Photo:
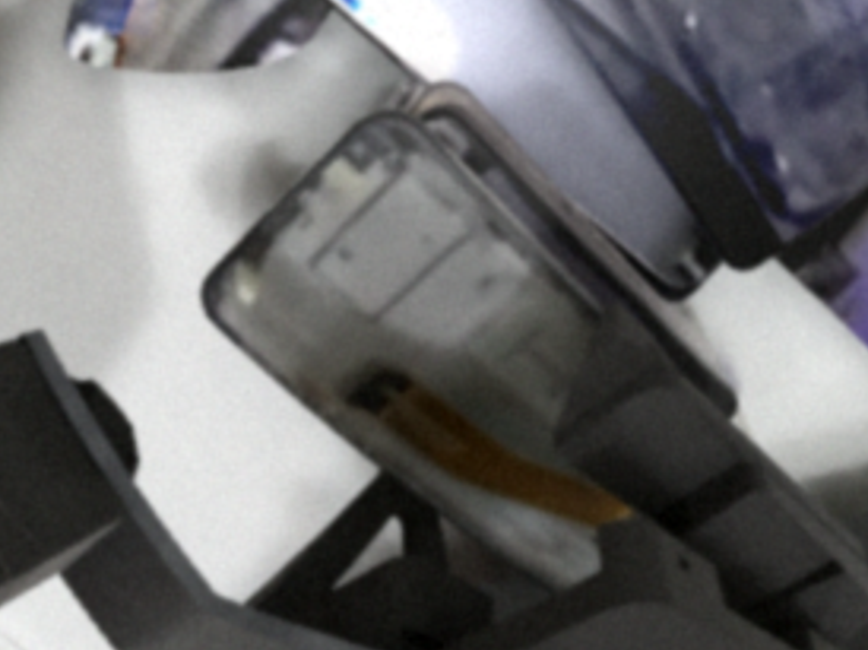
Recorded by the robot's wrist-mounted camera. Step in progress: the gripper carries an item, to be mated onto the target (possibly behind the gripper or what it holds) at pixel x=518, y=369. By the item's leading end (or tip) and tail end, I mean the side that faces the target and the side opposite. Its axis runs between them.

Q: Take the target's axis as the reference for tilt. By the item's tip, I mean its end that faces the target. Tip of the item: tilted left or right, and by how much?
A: Right by 4°
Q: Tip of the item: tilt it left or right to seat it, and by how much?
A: Left by 4°
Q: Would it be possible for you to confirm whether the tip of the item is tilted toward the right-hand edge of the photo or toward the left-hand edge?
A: It is tilted toward the right-hand edge.
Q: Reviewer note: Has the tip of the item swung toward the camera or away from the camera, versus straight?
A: The tip has swung 4° away from the camera.
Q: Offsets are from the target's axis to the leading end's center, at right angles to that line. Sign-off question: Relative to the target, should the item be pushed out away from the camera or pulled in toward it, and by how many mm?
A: In toward the camera, 4 mm
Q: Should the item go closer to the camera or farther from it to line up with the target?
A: Closer
